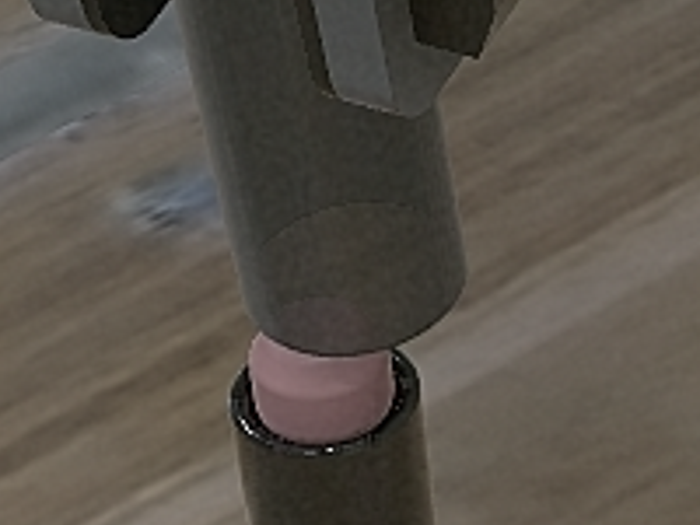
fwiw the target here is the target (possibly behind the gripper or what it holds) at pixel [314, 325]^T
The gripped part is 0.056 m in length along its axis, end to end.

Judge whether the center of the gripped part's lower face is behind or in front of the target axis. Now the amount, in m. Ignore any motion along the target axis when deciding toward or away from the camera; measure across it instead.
behind, 0.0021 m
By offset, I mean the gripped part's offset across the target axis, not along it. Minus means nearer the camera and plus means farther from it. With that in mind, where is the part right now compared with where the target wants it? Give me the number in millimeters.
+2.1 mm
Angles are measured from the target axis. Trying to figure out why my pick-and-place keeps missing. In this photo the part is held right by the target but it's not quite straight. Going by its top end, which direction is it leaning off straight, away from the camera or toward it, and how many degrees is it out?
Toward the camera, 5°
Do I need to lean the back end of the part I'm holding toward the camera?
No.
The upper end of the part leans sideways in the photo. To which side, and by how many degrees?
Left, 3°
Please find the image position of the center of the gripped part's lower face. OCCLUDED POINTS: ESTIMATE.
[354, 277]
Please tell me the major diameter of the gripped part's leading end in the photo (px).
229 px
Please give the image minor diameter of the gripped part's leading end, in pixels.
154 px
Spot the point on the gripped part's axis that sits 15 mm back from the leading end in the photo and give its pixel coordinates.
[326, 138]
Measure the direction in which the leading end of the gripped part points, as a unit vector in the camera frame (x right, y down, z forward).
[0.17, 0.70, 0.69]
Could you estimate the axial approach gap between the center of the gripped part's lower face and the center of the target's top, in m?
0.0027 m
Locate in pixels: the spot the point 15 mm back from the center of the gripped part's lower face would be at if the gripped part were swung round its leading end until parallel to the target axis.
[335, 127]
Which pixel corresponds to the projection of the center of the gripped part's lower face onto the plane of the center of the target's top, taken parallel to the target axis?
[357, 303]
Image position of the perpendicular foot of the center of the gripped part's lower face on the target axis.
[311, 299]
